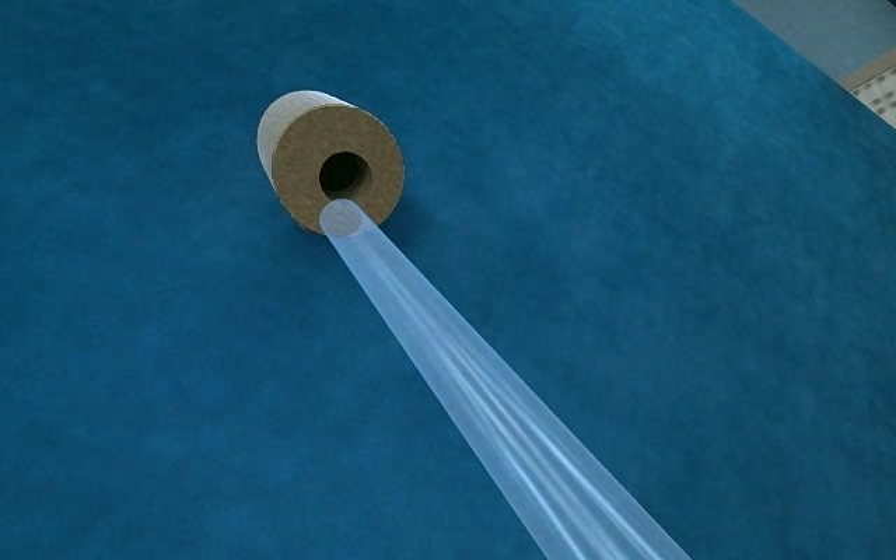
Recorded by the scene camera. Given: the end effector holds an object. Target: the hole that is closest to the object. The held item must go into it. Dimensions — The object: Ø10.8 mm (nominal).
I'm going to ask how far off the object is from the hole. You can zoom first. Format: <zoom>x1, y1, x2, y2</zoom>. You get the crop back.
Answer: <zoom>230, 120, 420, 310</zoom>
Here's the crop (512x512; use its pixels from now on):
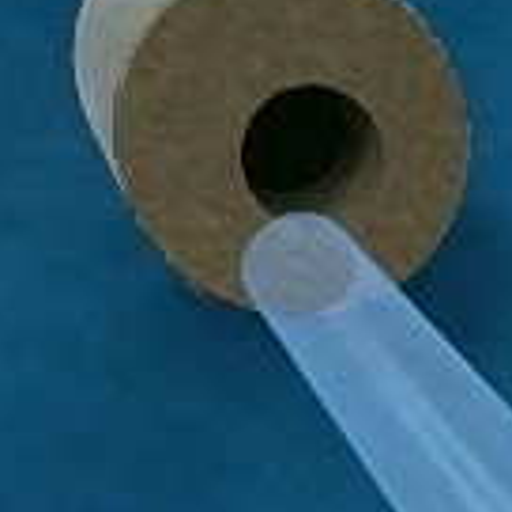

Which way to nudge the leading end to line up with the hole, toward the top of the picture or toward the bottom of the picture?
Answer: up

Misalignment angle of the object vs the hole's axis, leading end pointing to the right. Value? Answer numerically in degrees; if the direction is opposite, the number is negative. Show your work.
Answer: Leading end at (301, 267)
30 mm back along its center line: (448, 451)
If it were straight, that would be at (435, 441)
The difference has a component of 11.2 px to the right
At about 13.67 px/mm, that's 11.2 / 13.67 = 0.8 mm
Its back end leans asin(0.8 / 30) = 2° that way, so its leading end points to the left
Answer: -2

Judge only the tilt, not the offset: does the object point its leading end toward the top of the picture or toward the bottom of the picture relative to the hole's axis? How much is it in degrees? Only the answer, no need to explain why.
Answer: up, 3°
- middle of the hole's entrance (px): (316, 161)
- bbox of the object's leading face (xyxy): [242, 213, 355, 317]
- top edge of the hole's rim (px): (298, 85)
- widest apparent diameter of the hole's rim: 147 px
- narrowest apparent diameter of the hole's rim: 141 px
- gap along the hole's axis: 9.0 mm
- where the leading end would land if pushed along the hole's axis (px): (273, 232)
